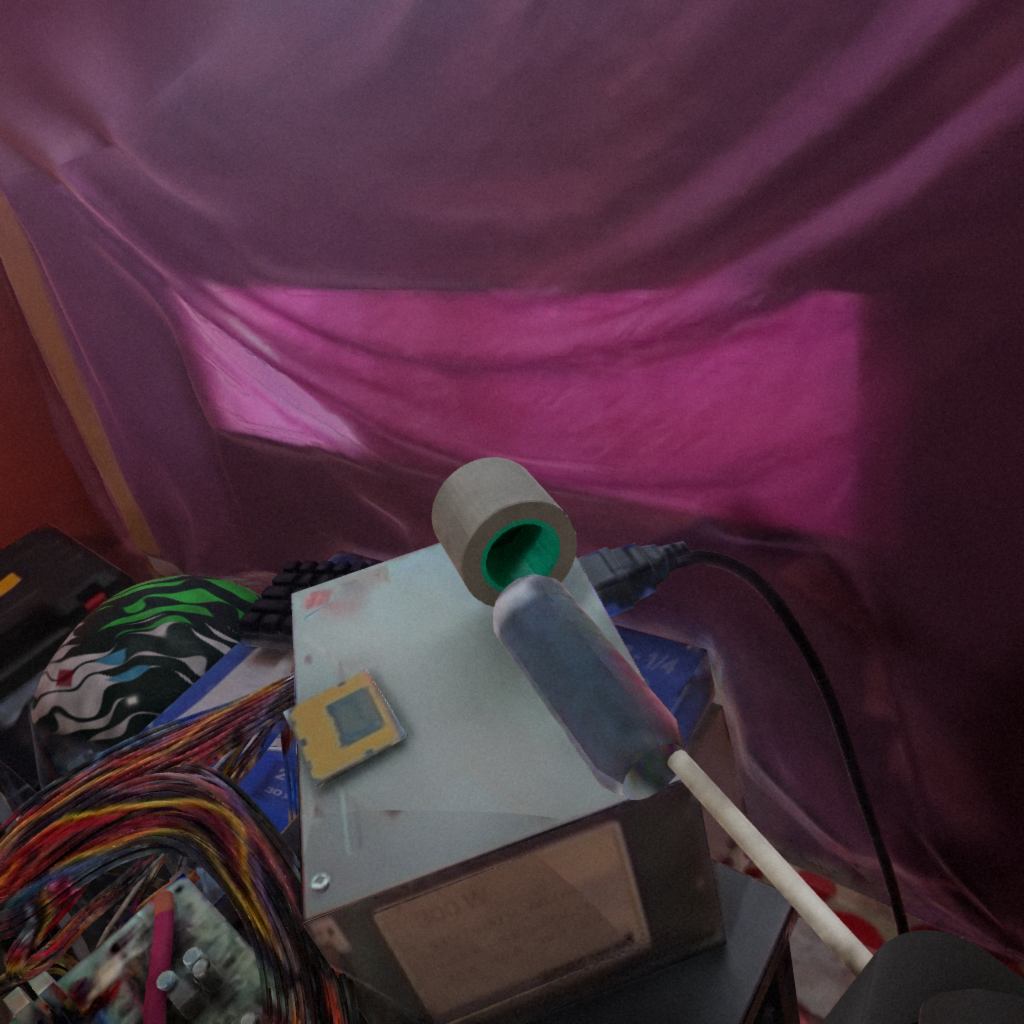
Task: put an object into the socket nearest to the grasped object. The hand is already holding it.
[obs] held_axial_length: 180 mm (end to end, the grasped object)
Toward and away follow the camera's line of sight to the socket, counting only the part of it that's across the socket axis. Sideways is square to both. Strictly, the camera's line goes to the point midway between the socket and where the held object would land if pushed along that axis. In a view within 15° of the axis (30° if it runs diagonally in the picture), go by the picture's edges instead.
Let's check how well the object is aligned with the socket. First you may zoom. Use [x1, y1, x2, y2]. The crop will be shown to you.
[310, 420, 740, 850]
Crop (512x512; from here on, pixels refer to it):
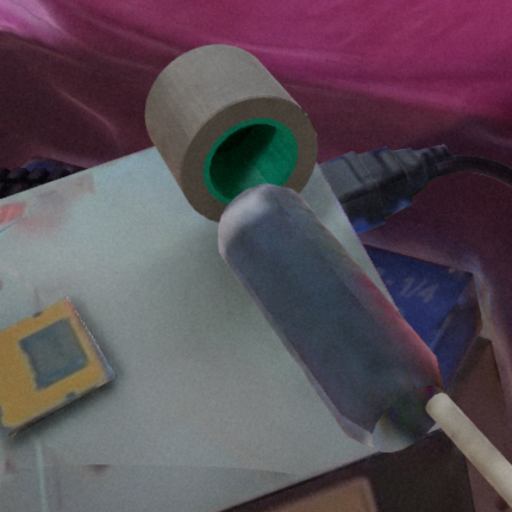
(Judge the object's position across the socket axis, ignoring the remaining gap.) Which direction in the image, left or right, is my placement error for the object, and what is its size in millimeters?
Left, 7.1 mm
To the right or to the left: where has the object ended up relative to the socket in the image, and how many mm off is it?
To the left, 7.1 mm
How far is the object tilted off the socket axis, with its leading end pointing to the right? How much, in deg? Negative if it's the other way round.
-4
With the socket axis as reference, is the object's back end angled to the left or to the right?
Right
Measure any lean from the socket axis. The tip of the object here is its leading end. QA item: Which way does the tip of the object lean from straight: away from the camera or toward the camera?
The tip leans 8° toward the camera.
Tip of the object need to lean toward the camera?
No
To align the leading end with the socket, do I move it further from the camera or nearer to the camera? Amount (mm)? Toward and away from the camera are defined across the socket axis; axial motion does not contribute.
Further, 13.5 mm
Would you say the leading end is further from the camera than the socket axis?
No
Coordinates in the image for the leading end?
(252, 214)
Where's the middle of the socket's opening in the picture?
(251, 162)
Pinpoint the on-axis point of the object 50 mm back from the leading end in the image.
(374, 364)
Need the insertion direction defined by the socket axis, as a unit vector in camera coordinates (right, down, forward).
[-0.35, -0.44, 0.83]
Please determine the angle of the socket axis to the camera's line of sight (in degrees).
37°
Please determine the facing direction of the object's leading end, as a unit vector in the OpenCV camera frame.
[-0.46, -0.50, 0.74]
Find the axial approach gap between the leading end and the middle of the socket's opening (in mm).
34.0 mm
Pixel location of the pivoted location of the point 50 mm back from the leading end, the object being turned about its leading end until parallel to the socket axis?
(348, 356)
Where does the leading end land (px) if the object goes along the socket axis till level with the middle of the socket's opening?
(204, 143)
